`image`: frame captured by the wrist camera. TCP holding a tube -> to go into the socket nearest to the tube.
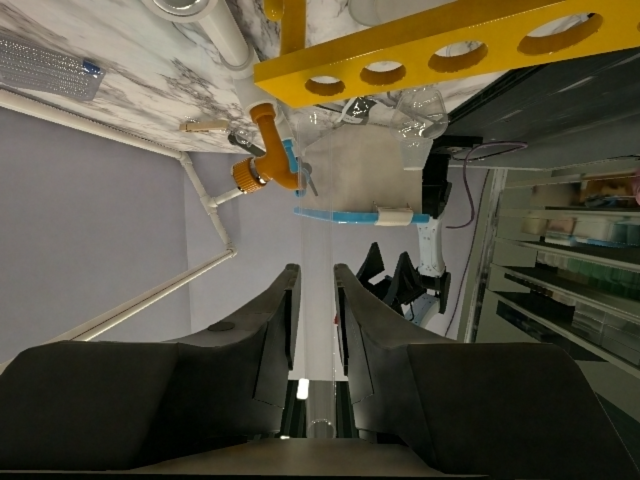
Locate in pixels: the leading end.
[313, 111]
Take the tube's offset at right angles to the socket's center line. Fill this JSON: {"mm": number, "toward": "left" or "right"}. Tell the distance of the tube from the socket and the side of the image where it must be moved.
{"mm": 5.8, "toward": "right"}
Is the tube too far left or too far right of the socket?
left
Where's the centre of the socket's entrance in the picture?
[325, 86]
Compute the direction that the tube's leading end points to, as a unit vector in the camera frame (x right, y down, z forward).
[-0.02, -0.99, -0.11]
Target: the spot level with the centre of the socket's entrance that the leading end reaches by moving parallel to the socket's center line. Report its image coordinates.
[314, 86]
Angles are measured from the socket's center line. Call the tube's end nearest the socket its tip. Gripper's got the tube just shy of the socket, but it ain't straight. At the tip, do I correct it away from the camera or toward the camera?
Toward
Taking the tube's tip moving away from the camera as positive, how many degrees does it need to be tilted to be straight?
-2.2°
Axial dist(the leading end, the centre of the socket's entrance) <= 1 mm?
No
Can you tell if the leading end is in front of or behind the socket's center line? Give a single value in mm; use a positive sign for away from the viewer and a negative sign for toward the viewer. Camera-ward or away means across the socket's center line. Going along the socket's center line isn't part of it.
0.6
